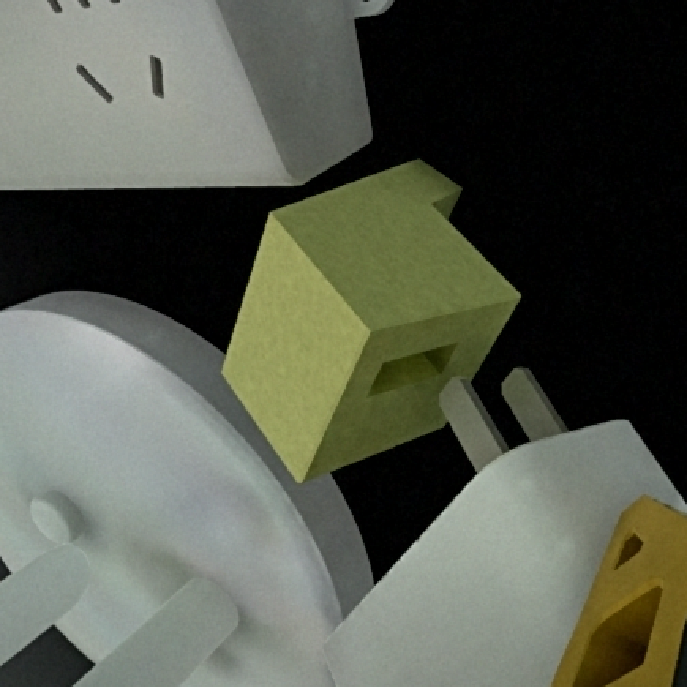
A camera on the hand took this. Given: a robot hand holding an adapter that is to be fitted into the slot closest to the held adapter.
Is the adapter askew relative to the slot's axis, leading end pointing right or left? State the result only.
Right
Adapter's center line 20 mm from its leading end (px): (550, 493)
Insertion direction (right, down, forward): [-0.64, -0.67, 0.38]
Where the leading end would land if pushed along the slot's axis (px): (453, 349)
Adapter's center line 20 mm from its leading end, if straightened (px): (570, 479)
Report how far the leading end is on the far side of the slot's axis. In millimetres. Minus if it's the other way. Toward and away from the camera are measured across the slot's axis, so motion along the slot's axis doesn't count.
4
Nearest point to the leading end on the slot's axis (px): (442, 401)
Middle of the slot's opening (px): (414, 369)
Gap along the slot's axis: 7 mm
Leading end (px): (481, 380)
